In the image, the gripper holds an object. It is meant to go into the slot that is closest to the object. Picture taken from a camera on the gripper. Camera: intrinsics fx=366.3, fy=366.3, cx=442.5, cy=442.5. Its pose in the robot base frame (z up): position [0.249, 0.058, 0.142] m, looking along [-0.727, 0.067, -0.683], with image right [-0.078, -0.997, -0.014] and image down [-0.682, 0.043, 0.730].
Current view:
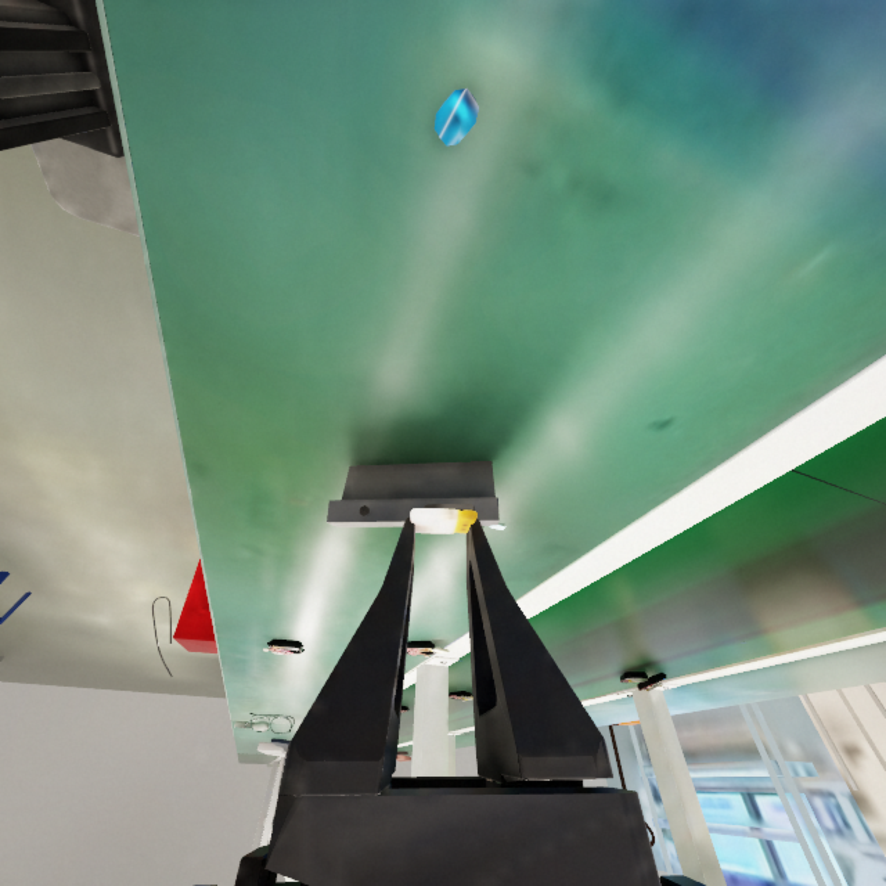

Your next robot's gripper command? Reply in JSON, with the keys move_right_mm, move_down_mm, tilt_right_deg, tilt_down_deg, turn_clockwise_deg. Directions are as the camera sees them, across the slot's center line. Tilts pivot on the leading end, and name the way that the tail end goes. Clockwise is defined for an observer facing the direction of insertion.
{"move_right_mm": 1.3, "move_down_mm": -14.4, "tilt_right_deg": -8, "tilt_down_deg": 9, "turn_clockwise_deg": 0}
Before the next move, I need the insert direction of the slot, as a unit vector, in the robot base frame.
[-0.93, 0.00, -0.38]
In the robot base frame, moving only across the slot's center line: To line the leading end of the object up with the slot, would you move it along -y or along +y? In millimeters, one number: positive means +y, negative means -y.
-1.6
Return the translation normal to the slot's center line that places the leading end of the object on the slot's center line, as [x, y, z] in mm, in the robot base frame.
[5.4, -1.6, -13.3]
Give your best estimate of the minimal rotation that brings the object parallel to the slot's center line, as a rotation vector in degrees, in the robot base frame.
[-3, -9, 7]
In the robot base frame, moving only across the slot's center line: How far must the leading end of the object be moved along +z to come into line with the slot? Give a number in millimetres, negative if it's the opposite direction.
-13.3
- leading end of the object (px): (441,530)
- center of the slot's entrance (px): (449,509)
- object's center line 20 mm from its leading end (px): (443,514)
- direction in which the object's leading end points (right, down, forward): [-0.05, 0.49, 0.87]
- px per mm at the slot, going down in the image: 2.0
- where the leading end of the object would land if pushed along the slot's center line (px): (446,539)
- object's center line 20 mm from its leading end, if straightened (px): (436,522)
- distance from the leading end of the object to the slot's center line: 14.4 mm
